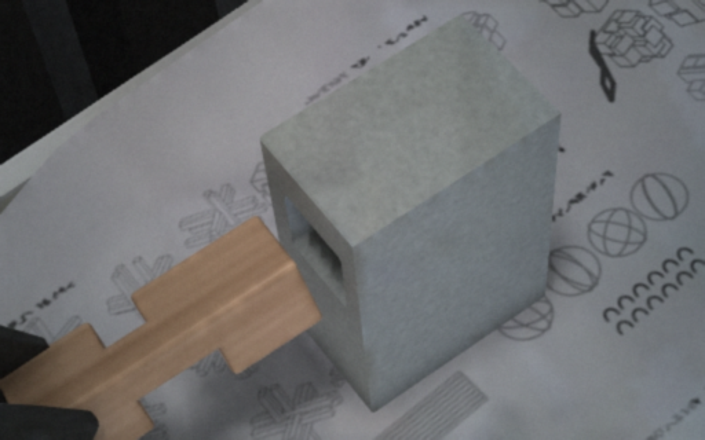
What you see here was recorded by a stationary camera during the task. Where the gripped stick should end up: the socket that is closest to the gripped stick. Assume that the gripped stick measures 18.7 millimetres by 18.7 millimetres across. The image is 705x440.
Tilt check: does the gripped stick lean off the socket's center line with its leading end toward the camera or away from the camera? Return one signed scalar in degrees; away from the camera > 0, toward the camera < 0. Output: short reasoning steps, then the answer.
If it were straight, the gripped stick would be seen about 77° from end-on
It's seen about 85° from end-on
Its rear end leans 85 - 77 = 8° away from the camera, so its leading end points toward the camera
Answer: -8
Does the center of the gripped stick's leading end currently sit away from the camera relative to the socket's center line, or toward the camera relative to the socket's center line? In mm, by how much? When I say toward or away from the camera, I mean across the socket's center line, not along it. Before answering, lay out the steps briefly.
Leading end at (290, 265), socket at (315, 251)
Gap along the axis ≈ 6.5 mm
Pushed straight in, it lands at (316, 249)
Its miss has a component of 2.0 px toward the camera
Scale that way ≈ 1.17 px/mm
Offset = 2.0 / 1.17 = 1.7 mm
Answer: toward, 1.7 mm
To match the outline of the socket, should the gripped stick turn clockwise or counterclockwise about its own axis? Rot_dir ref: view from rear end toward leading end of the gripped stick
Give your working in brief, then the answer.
Across its leading end, its midline runs from (271, 240) to (311, 292)
Matched to the socket, that would run from (267, 233) to (314, 298)
So it's rolled about 16° counterclockwise
Answer: clockwise
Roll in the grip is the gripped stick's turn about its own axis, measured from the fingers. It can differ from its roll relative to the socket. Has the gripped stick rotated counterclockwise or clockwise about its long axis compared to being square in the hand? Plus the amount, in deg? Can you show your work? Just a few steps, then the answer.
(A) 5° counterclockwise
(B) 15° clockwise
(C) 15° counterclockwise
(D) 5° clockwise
Across its leading end, its midline runs from (271, 240) to (311, 292)
Square in the fingers, that would run from (267, 234) to (314, 298)
So it's rolled about 15° counterclockwise
Answer: C
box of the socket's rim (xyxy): [283, 192, 347, 309]
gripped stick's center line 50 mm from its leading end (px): (81, 399)
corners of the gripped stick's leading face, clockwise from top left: (256, 211), (296, 262), (325, 320), (285, 268)
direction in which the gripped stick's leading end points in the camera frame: [0.83, -0.53, 0.14]
